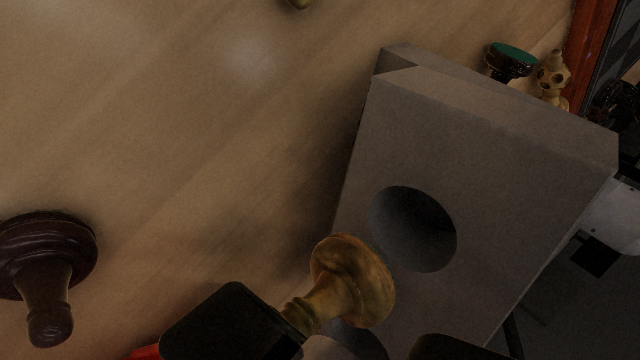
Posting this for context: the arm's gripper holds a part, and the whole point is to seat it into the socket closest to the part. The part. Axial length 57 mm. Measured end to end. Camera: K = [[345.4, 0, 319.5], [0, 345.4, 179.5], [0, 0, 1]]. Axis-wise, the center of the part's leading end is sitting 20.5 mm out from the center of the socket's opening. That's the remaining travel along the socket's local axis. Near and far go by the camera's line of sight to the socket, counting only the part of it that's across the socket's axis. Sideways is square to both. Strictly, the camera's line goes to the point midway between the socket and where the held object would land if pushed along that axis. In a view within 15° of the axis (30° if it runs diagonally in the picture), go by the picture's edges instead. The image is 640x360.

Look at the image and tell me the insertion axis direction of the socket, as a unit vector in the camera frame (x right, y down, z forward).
[0.62, -0.33, 0.72]
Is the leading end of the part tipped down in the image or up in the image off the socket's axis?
Down
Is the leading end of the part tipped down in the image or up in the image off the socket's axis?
Down
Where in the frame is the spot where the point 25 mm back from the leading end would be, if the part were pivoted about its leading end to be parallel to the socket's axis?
(313, 316)
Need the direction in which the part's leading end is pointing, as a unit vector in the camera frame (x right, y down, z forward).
[0.70, -0.32, 0.64]
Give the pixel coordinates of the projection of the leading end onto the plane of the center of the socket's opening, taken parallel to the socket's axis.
(387, 245)
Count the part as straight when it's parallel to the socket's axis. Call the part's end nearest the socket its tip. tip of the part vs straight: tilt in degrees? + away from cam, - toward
-5°
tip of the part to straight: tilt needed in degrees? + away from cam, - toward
+5°
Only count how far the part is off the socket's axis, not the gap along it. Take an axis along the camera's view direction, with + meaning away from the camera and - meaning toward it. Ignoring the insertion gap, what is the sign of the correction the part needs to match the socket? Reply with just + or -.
-
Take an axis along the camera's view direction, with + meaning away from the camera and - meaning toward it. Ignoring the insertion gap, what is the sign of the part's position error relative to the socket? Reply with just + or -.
+
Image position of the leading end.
(359, 272)
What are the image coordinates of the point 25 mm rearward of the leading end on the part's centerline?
(306, 313)
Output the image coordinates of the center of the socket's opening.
(408, 230)
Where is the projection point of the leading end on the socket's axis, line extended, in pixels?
(380, 257)
